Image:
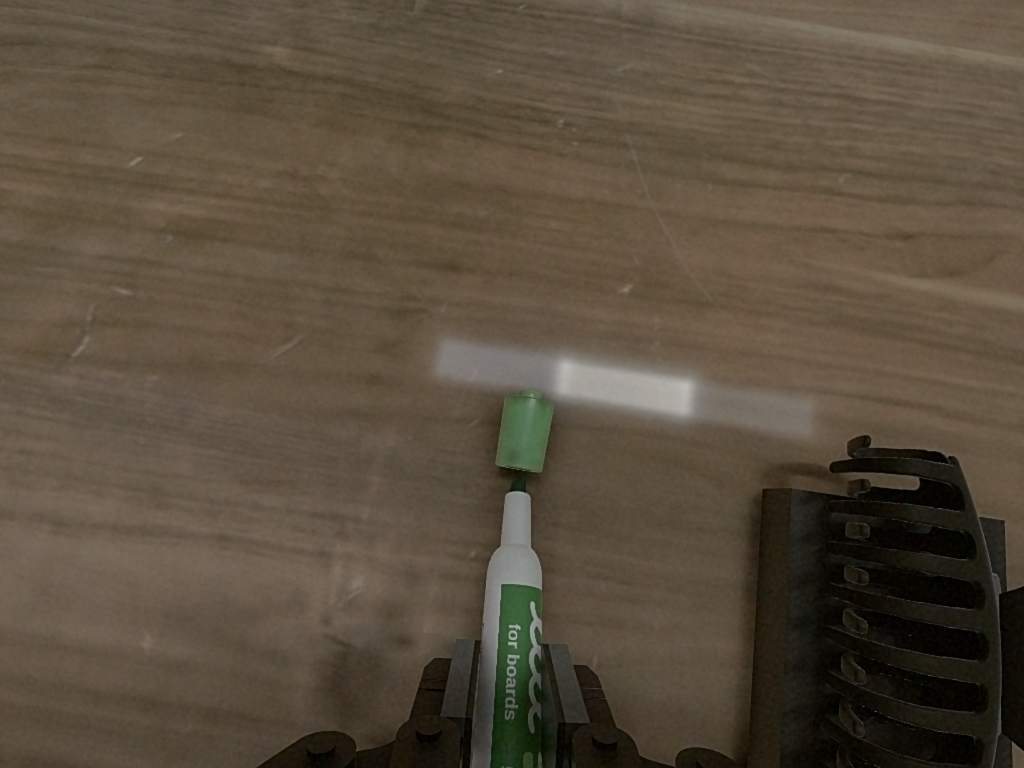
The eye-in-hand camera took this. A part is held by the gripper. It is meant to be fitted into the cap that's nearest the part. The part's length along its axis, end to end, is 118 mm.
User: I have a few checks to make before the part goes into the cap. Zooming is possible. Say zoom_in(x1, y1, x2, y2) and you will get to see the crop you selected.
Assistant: zoom_in(450, 420, 580, 550)
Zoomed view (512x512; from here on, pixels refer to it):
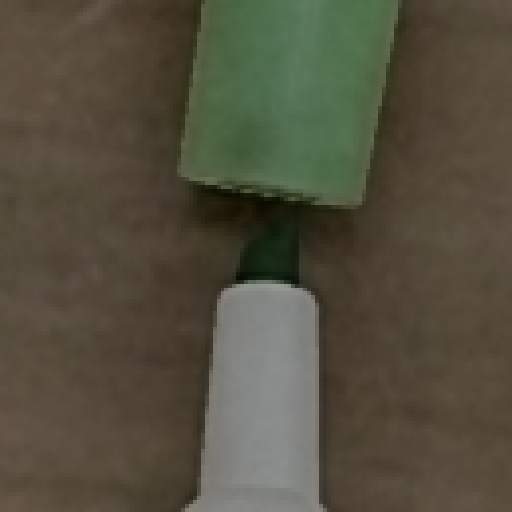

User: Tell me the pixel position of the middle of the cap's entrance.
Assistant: (269, 191)

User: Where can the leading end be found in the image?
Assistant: (281, 218)

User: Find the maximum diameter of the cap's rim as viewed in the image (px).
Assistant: 112 px

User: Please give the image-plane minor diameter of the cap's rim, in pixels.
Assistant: 6 px

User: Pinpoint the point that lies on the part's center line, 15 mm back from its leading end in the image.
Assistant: (273, 398)

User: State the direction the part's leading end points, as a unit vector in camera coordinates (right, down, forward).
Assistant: [0.05, -0.85, 0.53]

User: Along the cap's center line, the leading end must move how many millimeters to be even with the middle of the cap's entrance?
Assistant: 2.3 mm

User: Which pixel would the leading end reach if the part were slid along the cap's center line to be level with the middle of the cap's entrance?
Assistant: (285, 190)

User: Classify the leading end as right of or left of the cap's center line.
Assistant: right

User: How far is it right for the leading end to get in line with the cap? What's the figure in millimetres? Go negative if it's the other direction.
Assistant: -1.3

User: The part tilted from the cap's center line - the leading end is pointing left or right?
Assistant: left

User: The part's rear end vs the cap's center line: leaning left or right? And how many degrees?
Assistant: right, 6.4°

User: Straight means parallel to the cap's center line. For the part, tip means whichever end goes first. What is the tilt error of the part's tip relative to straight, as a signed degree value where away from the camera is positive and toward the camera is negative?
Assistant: +20.4°

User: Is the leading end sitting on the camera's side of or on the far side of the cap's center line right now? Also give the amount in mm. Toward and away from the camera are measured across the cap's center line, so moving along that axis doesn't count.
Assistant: Can't tell exactly from this view: probably between 13.0 mm to the camera's side and 15.0 mm to the far side. I'd look again from closer, or from another side.

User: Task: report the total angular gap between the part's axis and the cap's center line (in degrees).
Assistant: 21.4°
